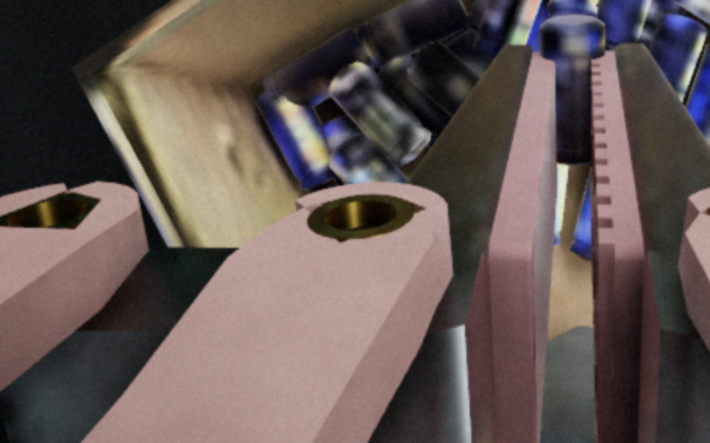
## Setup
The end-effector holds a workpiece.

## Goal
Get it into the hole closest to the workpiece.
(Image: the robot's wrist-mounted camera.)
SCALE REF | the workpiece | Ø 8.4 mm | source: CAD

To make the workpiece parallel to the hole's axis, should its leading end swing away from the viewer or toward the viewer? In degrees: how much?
toward, 19 degrees
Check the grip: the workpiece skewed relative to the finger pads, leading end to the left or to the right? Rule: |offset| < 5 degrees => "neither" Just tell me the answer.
neither
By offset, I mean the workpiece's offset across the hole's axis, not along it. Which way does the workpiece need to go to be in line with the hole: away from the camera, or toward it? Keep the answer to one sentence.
It needs to go toward the camera.
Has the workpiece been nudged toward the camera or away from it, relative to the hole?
Away from it
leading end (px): (574, 156)
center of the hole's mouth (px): (633, 404)
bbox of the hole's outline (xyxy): [587, 389, 680, 421]
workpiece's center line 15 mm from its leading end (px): (572, 46)
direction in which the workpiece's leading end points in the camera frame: [0.04, 0.92, 0.38]
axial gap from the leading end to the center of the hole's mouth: 32.3 mm
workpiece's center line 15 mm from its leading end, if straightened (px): (572, 43)
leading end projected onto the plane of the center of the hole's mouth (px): (578, 392)
